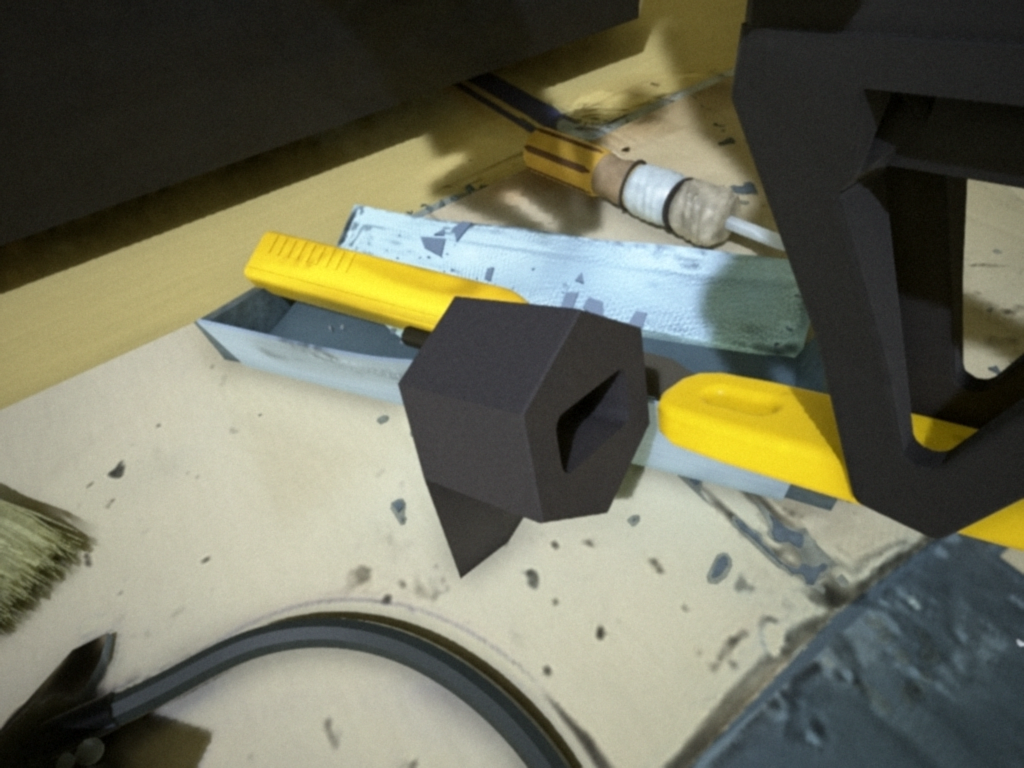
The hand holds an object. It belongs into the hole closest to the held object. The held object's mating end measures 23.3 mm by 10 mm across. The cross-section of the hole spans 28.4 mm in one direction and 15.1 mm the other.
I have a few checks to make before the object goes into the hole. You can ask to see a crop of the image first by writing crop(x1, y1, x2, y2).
crop(380, 110, 910, 640)
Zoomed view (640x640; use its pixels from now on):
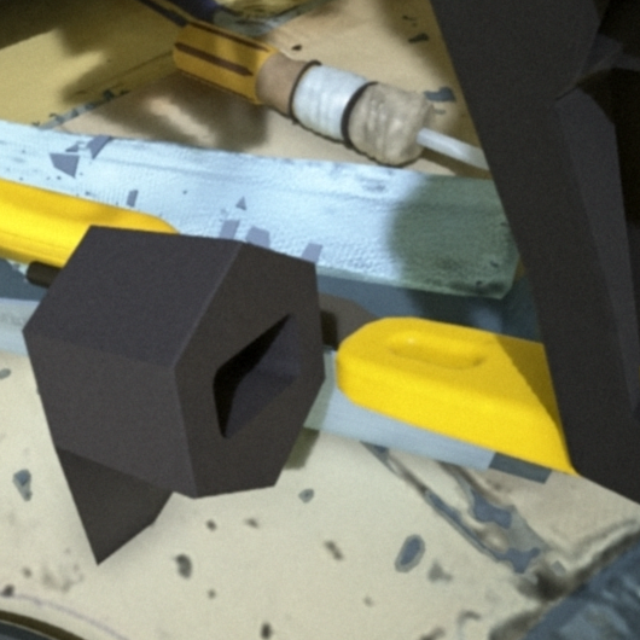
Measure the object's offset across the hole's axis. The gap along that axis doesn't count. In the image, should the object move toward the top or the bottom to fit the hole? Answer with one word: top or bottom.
bottom
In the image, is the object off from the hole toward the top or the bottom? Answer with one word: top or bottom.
top
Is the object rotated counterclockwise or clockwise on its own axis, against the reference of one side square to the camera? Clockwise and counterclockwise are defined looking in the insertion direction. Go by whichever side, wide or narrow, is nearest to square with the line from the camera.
counterclockwise
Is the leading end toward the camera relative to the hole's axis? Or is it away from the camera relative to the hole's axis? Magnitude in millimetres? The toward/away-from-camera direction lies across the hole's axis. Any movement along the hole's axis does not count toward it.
away, 17 mm
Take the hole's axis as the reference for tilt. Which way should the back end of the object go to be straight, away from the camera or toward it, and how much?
Away from the camera, 5.3 degrees.
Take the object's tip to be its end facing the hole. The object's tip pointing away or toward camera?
away
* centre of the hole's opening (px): (260, 373)
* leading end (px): (352, 351)
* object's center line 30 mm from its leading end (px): (502, 391)
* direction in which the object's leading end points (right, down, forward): [-0.68, -0.21, 0.71]
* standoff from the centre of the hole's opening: 9 mm
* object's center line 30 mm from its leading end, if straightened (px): (510, 382)
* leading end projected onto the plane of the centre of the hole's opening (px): (310, 343)
